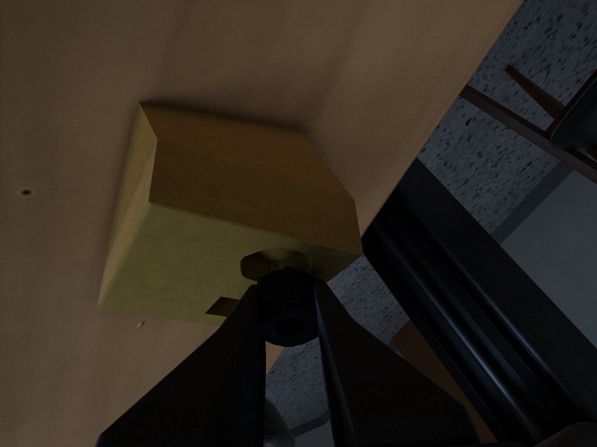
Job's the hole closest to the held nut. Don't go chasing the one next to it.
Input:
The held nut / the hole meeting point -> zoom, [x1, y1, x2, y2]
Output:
[200, 180, 370, 350]
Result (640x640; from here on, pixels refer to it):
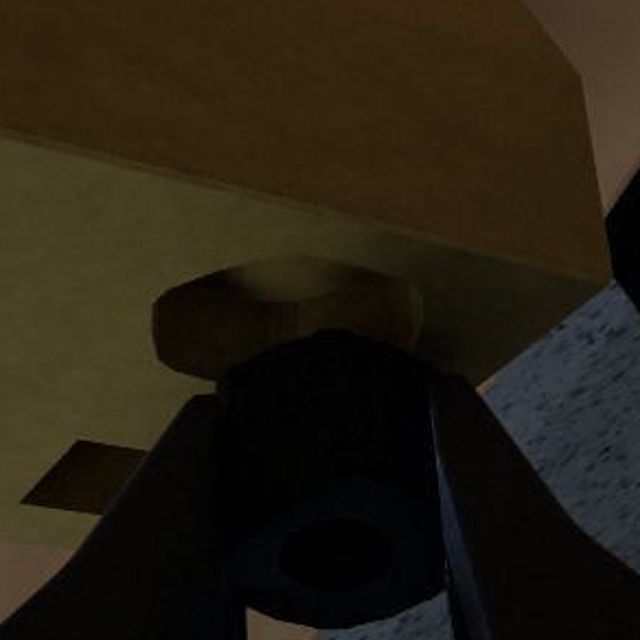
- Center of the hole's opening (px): (287, 328)
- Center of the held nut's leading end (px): (330, 407)
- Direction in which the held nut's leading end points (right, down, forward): [-0.05, -0.65, 0.76]
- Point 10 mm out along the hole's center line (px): (292, 435)
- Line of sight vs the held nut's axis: 49°
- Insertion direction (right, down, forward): [-0.06, -0.83, 0.55]
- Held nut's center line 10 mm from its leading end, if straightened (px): (336, 515)
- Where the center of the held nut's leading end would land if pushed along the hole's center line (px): (327, 361)
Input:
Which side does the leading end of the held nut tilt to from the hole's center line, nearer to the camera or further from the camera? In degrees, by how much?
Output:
Further, 16°
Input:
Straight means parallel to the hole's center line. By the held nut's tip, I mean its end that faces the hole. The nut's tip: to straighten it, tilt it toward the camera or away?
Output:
Toward, by 16°.
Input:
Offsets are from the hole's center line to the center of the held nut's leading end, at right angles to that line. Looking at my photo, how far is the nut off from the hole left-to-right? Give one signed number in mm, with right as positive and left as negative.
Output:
+3.3 mm
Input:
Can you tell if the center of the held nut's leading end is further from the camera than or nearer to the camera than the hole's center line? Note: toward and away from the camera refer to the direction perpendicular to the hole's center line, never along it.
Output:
Further
